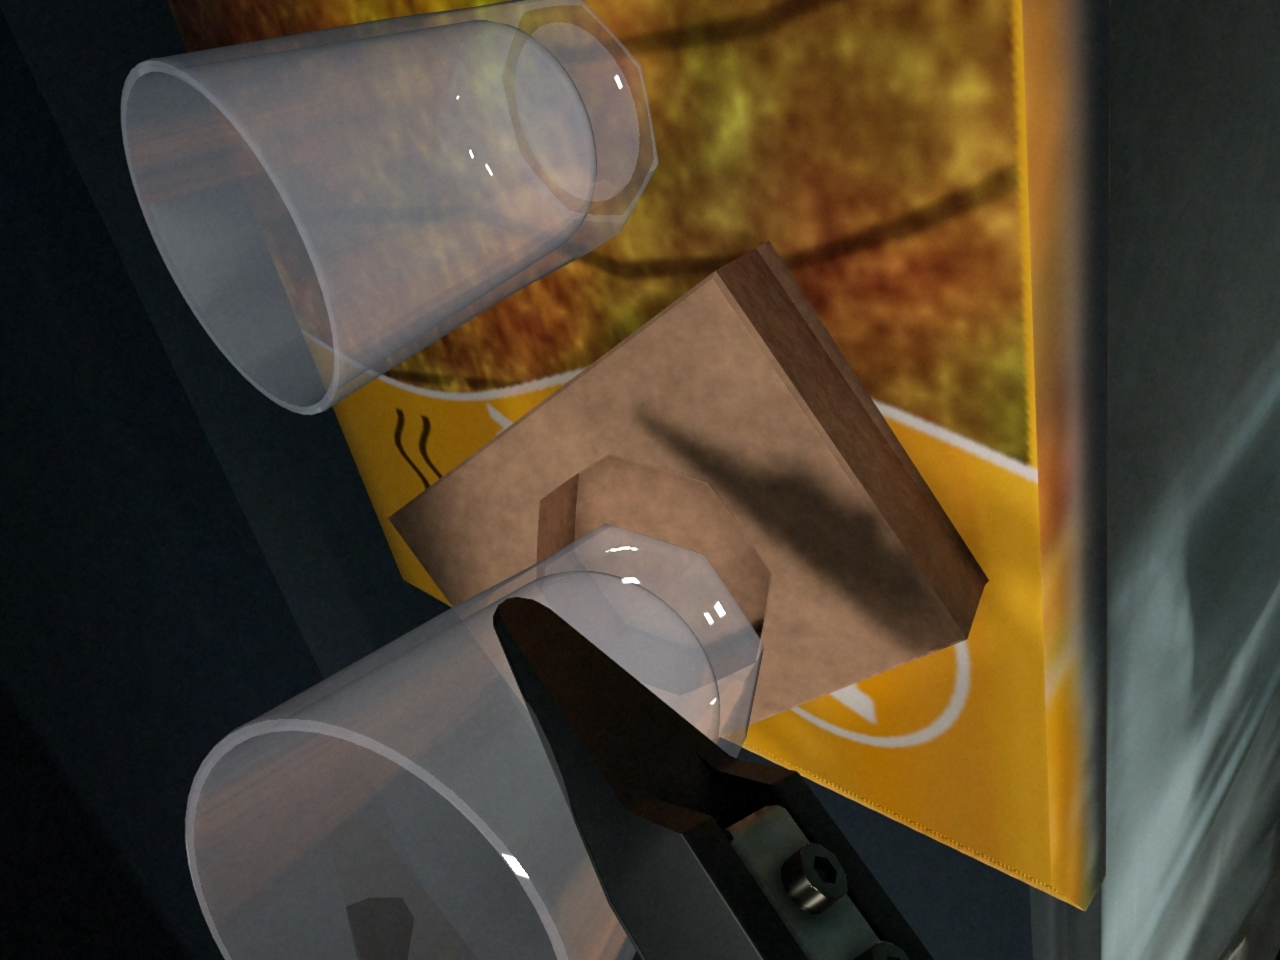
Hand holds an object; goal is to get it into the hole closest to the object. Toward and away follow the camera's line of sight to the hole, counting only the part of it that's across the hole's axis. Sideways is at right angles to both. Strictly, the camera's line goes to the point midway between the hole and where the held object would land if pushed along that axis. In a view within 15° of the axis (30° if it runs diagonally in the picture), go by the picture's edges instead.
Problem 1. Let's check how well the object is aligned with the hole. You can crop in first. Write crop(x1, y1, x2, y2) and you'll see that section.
crop(250, 250, 960, 960)
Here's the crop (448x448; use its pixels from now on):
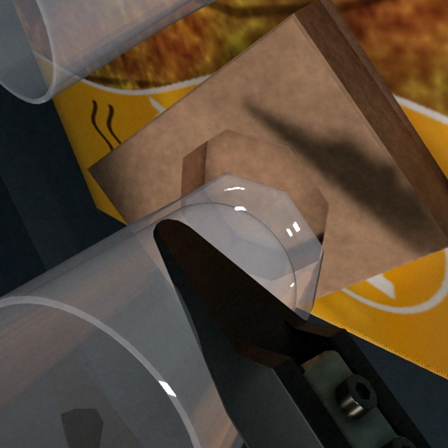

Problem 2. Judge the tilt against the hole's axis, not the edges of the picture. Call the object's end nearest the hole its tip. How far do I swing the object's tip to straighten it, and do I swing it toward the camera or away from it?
4.1°, toward the camera

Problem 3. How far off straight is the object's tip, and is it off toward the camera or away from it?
4.1°, away from the camera

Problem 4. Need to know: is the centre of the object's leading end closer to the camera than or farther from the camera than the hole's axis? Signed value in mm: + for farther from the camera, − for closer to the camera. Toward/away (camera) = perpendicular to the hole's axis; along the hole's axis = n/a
0

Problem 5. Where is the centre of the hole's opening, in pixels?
(249, 208)

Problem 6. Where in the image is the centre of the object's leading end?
(249, 247)

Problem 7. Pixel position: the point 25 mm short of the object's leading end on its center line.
(202, 296)

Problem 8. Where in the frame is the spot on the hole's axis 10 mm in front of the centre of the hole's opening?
(233, 225)

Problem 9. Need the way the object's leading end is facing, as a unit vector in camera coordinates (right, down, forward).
[0.42, -0.30, 0.85]

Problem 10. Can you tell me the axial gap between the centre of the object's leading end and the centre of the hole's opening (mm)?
12

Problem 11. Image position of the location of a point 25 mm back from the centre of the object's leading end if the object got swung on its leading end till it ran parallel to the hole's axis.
(202, 303)
